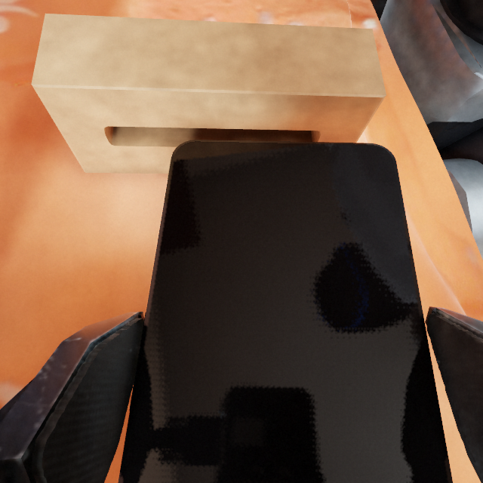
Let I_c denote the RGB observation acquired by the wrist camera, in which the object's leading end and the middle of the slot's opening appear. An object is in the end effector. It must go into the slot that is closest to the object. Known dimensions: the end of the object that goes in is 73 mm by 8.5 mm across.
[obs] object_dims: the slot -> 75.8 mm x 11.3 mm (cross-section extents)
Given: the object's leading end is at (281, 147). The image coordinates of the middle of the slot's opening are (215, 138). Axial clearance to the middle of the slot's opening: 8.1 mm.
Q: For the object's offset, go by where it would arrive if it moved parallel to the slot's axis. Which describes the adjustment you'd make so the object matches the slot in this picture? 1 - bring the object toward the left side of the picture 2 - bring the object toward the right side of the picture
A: 1

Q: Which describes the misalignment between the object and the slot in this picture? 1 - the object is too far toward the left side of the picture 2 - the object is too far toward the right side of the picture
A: 2

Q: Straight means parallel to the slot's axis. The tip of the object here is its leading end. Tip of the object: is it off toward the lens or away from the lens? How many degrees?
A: Away from the lens, 6°

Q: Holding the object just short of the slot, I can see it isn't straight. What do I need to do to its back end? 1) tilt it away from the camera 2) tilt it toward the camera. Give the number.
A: 1

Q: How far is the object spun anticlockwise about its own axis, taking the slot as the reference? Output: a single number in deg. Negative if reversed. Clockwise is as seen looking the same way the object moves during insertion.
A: +6

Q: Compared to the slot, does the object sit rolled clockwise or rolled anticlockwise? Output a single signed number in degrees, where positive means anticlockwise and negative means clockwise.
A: +6

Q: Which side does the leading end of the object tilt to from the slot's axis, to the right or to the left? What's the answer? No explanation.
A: Right

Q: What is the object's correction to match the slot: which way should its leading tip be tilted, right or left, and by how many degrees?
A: Left, 4 degrees

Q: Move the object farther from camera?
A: Yes

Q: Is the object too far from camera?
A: No
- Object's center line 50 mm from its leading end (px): (281, 288)
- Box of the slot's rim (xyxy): [101, 126, 322, 149]
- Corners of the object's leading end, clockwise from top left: (182, 137), (384, 140), (376, 157), (186, 153)
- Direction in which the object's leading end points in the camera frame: [0.05, -0.90, 0.44]
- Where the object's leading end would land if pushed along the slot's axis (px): (279, 127)
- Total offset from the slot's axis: 23.3 mm
